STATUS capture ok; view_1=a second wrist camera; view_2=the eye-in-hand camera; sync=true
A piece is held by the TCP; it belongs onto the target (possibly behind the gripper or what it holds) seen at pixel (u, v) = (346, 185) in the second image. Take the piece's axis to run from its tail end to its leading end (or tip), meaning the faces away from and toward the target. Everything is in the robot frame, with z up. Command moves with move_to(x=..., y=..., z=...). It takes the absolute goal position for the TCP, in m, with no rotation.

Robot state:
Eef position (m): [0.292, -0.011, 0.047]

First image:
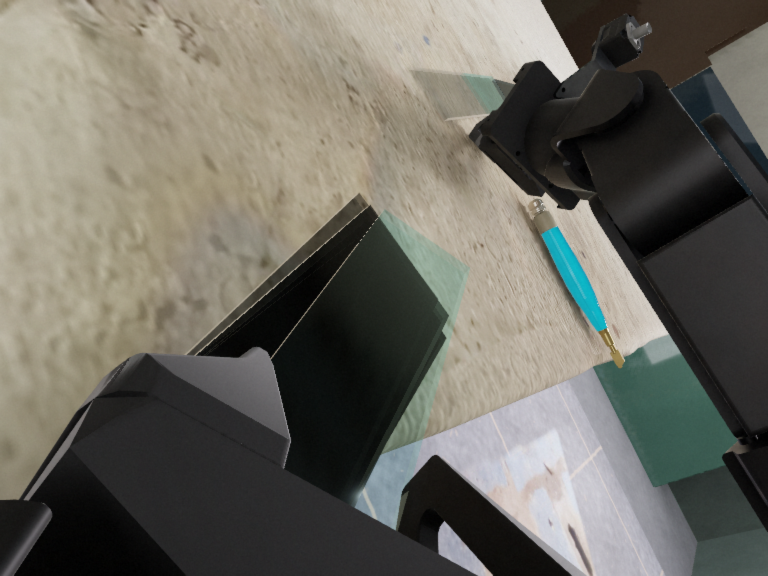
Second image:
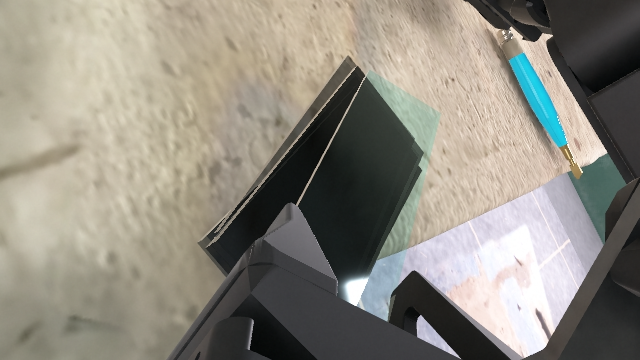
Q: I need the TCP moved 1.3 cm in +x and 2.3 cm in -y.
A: move_to(x=0.305, y=-0.034, z=0.047)
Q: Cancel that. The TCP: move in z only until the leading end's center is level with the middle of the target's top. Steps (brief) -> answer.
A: Now at [0.292, -0.011, 0.047]
Move by [0.000, 0.000, -0.013]
x: 0.292 + 0.000 = 0.292
y: -0.011 + 0.000 = -0.011
z: 0.047 - 0.013 = 0.034
=> move_to(x=0.292, y=-0.011, z=0.034)
